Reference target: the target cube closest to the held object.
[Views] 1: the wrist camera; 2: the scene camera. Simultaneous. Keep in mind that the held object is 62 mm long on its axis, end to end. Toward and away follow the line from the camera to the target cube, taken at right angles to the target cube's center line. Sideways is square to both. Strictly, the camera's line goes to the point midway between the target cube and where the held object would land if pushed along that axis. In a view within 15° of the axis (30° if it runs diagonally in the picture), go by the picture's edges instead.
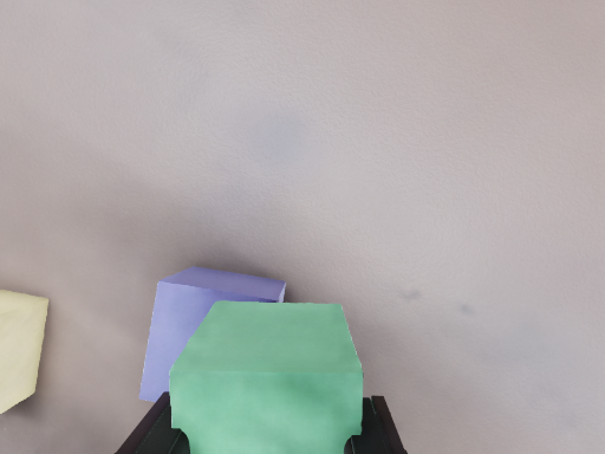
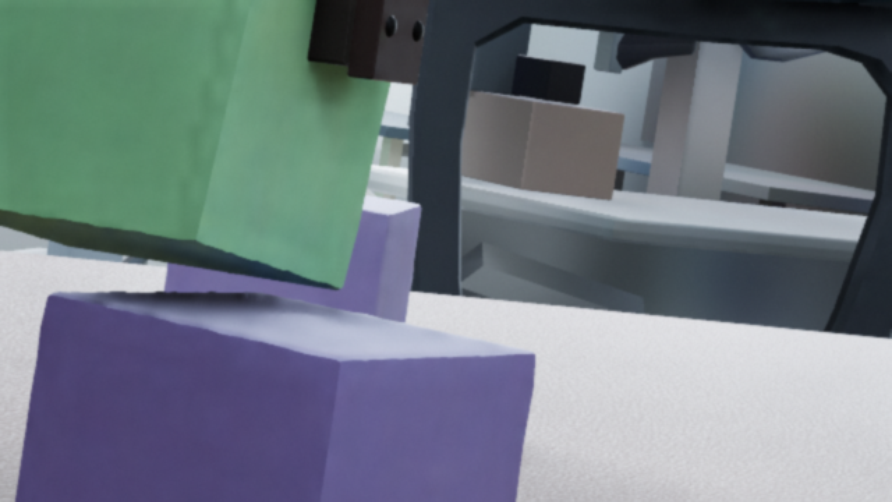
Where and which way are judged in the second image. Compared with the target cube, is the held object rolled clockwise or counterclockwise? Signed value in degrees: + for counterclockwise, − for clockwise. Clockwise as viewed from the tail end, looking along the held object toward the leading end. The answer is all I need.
9
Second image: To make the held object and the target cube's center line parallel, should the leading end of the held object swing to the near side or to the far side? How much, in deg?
Far side, 8°
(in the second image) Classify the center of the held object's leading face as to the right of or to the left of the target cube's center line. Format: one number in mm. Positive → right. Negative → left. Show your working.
Leading end at (127, 246), target cube at (296, 320)
Gap along the axis ≈ 6.7 mm
Pushed straight on, it lands at (121, 285)
Its miss has a component of 178.1 px left
Scale that way ≈ 5.96 px/mm
Offset = 178.1 / 5.96 = 29.9 mm
=> -29.9
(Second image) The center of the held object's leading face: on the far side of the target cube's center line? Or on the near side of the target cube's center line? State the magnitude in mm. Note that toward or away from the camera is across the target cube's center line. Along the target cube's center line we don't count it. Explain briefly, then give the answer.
The second image: leading end at (127, 246), target cube at (296, 320)
The first image: leading end at (278, 361), target cube at (207, 350)
Let g be the gap along the axis, d the offset away from the second image's camera, and s the offset to the right in the second image
s ≈ -29.9 mm
In the second image it looks 8.4 mm out along the axis: 0.99 g + 0.1 d = 8.4
In the first image it looks 29.0 mm across the axis (right is positive): 0.9 d - 0.44 s = 29.0
Solving: g = 6.7 mm, d = 17.6 mm
=> Far side, 17.6 mm
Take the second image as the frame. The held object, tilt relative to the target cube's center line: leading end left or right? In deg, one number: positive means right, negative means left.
-3
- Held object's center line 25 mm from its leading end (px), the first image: (274, 392)
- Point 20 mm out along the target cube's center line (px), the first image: (195, 365)
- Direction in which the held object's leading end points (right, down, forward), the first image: [0.00, -0.18, 0.98]
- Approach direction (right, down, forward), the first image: [0.02, -0.03, 1.00]
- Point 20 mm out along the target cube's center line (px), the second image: (313, 201)
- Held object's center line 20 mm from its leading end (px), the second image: (149, 131)
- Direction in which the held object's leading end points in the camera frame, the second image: [-0.19, 0.98, -0.08]
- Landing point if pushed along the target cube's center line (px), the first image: (279, 356)
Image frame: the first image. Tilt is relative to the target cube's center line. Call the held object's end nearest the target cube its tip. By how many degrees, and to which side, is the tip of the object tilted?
5° to the left
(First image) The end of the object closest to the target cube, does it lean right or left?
It leans left.
